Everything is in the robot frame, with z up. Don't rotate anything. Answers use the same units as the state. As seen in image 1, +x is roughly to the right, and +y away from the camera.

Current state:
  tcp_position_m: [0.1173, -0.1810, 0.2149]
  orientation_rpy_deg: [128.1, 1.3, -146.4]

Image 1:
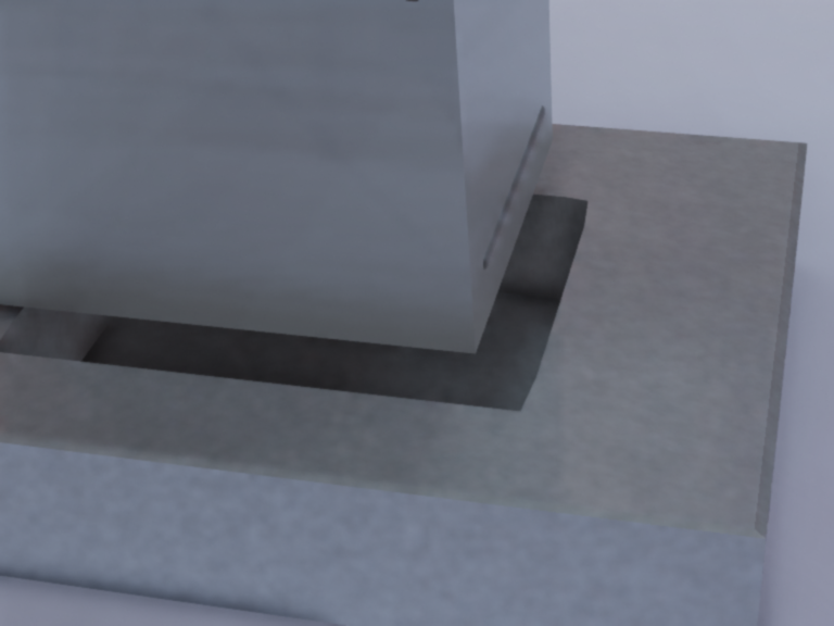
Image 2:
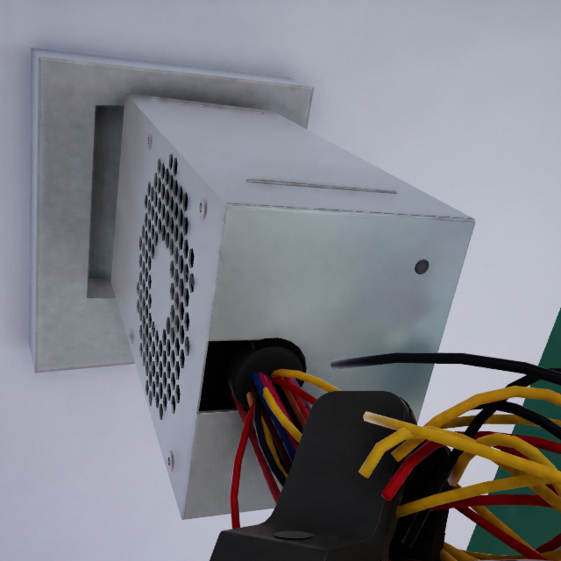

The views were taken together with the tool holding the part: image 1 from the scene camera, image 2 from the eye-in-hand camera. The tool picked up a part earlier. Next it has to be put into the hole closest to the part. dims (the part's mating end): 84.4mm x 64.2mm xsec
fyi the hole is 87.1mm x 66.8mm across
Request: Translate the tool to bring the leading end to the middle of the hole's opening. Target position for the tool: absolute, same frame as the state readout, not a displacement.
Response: [0.1221, -0.1911, 0.2102]
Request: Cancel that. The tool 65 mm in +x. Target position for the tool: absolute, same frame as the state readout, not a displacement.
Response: [0.1823, -0.1810, 0.2149]
